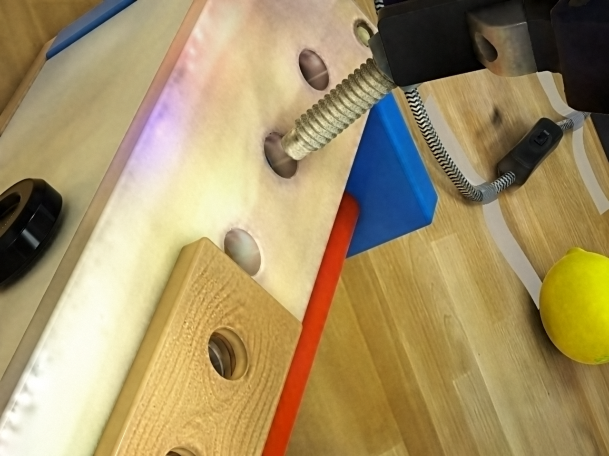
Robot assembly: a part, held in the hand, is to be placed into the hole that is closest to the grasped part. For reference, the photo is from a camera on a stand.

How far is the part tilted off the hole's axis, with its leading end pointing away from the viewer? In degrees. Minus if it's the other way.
-9.4
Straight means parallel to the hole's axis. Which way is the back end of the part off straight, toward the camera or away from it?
Away from the camera, by 9.4°.
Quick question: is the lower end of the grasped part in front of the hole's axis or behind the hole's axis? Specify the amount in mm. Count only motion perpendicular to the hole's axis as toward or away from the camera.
1 mm in front
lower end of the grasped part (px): [290, 149]
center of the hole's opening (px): [281, 155]
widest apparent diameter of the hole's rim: 48 px
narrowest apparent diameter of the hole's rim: 29 px
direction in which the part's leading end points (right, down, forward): [-0.69, 0.54, 0.48]
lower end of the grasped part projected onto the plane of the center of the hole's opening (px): [279, 154]
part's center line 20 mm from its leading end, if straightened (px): [340, 124]
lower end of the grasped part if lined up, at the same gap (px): [291, 150]
